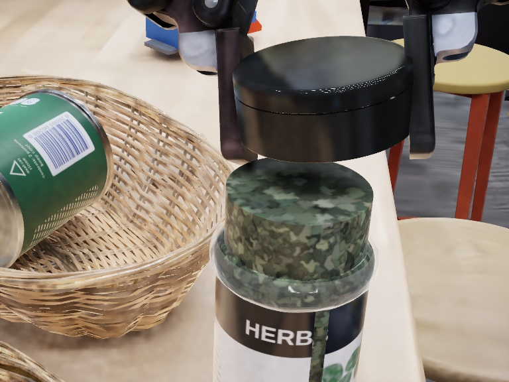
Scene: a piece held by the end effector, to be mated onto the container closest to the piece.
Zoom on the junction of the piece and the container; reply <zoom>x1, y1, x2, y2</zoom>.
<zoom>100, 40, 390, 330</zoom>
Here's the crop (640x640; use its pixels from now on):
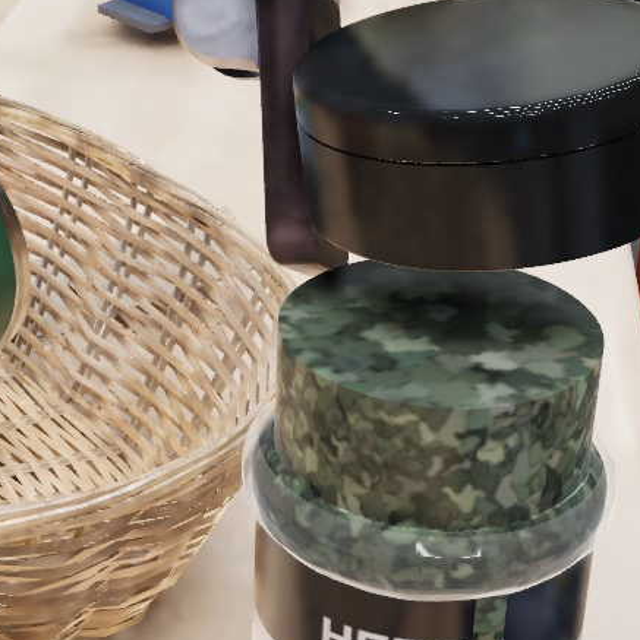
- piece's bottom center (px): x=499, y=191
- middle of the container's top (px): x=440, y=326
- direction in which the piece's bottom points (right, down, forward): [0.11, 0.89, 0.44]
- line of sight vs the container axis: 62°
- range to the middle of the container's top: 22.3 cm
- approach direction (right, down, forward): [-0.05, 0.88, 0.47]
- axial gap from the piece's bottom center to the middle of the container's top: 14 mm
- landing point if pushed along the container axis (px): x=490, y=284
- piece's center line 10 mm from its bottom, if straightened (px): x=506, y=119
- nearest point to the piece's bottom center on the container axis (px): x=448, y=229
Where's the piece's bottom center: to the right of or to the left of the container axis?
right
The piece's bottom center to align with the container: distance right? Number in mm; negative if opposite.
-6
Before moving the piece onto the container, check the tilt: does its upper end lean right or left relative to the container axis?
left
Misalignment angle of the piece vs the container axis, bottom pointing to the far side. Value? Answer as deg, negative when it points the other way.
-1
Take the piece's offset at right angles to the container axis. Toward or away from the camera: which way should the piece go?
Toward the camera
